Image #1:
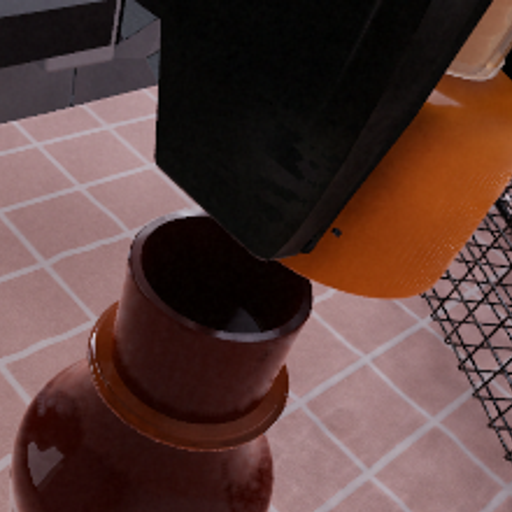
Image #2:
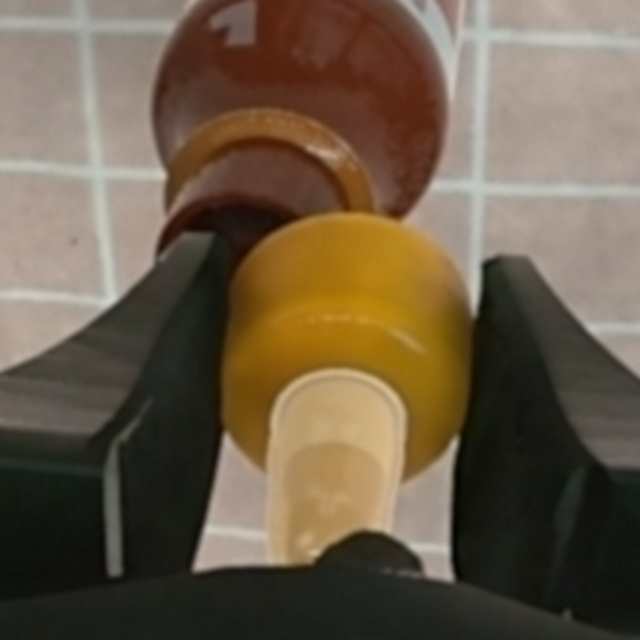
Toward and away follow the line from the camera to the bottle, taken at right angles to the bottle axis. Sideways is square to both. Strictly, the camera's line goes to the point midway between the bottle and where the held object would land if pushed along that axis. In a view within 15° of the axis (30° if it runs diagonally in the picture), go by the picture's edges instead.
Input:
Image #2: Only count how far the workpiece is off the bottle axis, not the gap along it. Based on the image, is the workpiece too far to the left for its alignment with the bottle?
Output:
No
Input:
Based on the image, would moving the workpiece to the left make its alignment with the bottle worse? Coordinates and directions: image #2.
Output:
No
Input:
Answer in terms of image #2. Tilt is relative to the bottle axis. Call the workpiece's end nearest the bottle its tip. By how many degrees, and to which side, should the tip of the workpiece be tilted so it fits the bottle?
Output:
5° to the right
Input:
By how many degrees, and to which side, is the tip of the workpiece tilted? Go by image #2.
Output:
5° to the left
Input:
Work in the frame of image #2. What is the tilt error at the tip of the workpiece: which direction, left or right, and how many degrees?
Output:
Left, 5°
